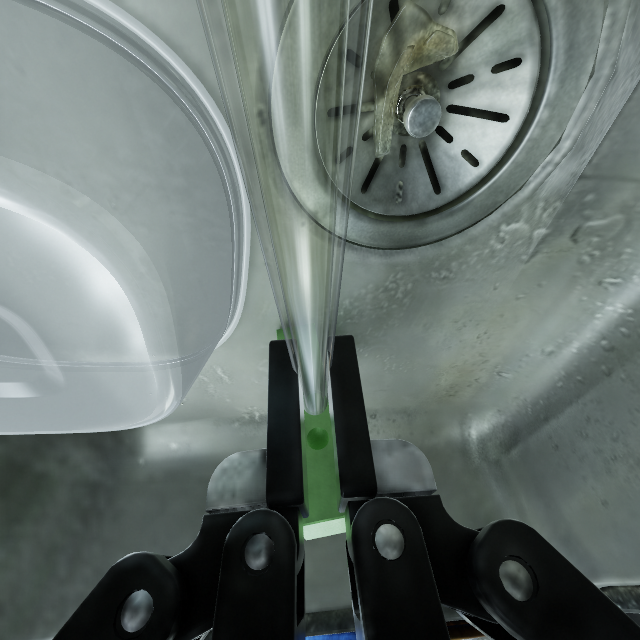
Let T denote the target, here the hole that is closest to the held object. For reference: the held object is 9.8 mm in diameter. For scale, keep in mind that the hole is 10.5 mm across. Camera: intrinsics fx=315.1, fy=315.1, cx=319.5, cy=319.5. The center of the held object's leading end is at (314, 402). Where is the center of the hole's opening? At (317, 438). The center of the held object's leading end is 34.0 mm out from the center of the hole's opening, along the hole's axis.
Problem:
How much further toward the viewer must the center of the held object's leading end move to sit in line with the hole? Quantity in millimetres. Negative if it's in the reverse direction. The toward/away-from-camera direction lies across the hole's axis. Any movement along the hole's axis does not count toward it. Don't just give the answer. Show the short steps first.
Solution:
Leading end at (314, 402), hole at (317, 438)
Gap along the axis ≈ 34.0 mm
Pushed straight in, it lands at (321, 434)
Its miss has a component of 2.9 px away from the viewer
Scale that way ≈ 2.12 px/mm
Offset = 2.9 / 2.12 = 1.4 mm
Final answer: 1.4
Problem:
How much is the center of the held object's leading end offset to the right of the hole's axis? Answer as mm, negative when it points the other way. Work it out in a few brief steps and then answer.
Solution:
Leading end at (314, 402), hole at (317, 438)
Gap along the axis ≈ 34.0 mm
Pushed straight in, it lands at (321, 434)
Its miss has a component of 3.9 px to the right
Scale that way ≈ 2.13 px/mm
Offset = 3.9 / 2.13 = 1.8 mm
Final answer: 1.8
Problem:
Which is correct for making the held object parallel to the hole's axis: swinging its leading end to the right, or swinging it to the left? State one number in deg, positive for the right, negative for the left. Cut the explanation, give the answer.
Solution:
1
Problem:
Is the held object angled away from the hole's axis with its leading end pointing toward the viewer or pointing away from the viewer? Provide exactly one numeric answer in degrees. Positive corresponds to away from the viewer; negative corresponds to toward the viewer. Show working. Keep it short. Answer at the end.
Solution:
If it were straight, the held object would be seen about 26° from end-on
It's seen about 11° from end-on
Its back end leans 26 - 11 = 15° toward the viewer, so its leading end points away from the viewer
Final answer: 15
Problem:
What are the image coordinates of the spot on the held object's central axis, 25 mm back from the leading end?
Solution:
(313, 387)
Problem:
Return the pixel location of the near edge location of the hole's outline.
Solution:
(320, 449)
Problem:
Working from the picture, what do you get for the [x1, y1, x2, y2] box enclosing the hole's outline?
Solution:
[306, 427, 328, 449]
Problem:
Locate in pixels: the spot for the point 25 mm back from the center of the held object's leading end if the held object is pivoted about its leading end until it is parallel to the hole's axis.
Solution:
(308, 368)
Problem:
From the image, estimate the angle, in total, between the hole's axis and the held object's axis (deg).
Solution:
15°
